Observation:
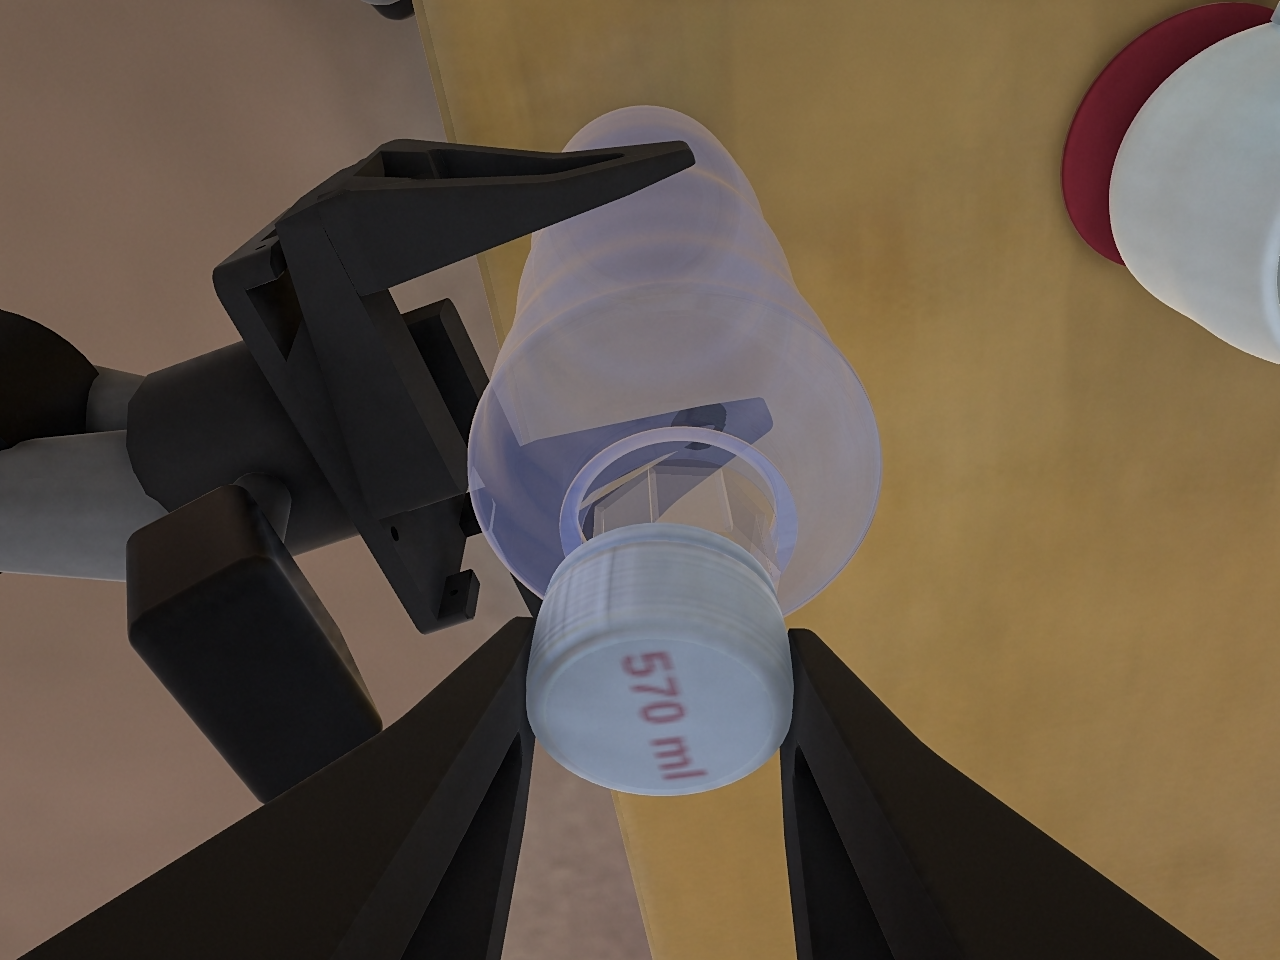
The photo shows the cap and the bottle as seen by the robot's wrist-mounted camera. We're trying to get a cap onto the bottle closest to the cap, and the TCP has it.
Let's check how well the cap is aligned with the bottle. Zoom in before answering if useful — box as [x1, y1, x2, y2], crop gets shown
[390, 300, 850, 760]
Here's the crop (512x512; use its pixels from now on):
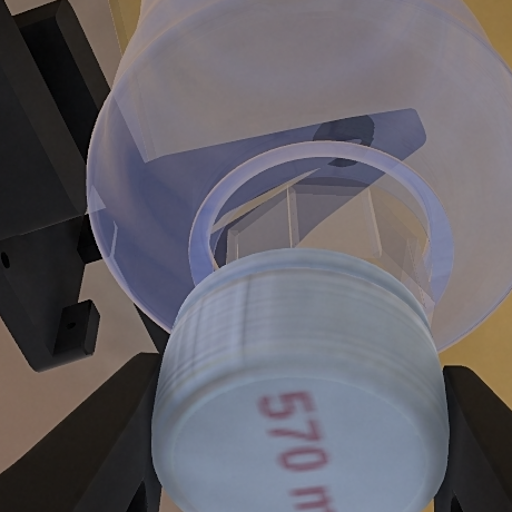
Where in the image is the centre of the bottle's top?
[327, 333]
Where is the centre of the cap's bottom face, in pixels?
[301, 347]
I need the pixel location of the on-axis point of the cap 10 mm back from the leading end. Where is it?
[300, 408]
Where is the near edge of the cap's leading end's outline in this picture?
[291, 244]
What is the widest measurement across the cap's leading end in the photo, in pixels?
261
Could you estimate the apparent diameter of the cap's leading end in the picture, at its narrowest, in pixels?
190
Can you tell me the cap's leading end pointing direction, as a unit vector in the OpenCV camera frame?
[0.04, -0.58, 0.82]
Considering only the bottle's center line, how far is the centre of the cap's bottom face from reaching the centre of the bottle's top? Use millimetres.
2.6 mm
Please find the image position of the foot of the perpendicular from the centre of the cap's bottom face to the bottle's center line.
[328, 346]
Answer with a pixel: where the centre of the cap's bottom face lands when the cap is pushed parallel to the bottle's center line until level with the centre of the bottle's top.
[300, 334]
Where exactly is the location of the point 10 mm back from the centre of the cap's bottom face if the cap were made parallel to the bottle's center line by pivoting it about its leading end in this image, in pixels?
[305, 402]
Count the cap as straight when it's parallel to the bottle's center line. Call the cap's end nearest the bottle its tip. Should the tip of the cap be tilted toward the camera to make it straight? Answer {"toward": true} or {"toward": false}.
{"toward": false}
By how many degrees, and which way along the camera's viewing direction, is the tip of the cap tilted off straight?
5° toward the camera
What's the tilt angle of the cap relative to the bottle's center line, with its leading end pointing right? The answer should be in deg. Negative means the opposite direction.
4
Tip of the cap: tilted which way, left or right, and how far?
4° to the right
